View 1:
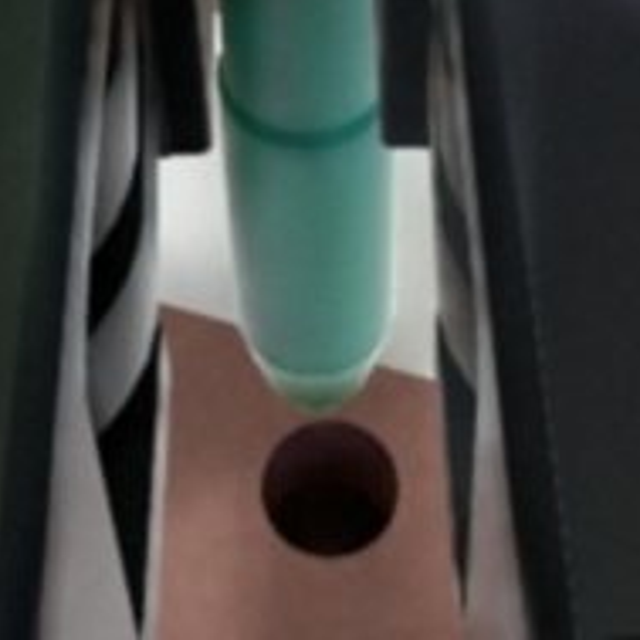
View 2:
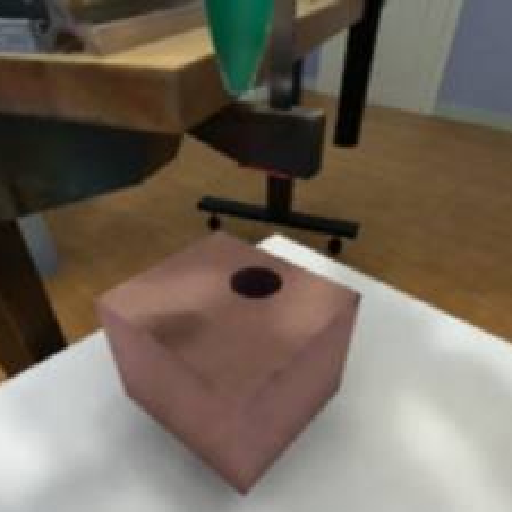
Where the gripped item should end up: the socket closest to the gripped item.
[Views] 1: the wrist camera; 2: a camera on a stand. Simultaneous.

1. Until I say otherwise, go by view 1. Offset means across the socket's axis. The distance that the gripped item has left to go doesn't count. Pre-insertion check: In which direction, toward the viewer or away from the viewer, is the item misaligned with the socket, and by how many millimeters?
Toward the viewer, 3.9 mm

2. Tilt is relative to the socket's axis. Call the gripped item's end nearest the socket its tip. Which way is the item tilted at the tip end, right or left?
Right

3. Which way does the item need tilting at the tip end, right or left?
Left

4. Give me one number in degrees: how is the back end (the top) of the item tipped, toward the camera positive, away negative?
-6°

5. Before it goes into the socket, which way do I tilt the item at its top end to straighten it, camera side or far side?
Camera side
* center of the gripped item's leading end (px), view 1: (318, 395)
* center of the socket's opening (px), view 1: (330, 487)
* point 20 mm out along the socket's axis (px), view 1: (335, 407)
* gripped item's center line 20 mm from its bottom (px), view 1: (313, 255)
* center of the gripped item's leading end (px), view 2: (238, 94)
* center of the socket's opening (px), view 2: (256, 281)
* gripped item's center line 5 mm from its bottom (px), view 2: (239, 51)
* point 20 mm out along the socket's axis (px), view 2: (257, 186)
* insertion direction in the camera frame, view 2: [0.02, 0.74, 0.67]
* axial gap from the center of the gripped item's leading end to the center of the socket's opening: 34.8 mm
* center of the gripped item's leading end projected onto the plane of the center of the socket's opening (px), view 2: (241, 290)
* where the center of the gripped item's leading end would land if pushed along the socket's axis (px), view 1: (311, 537)
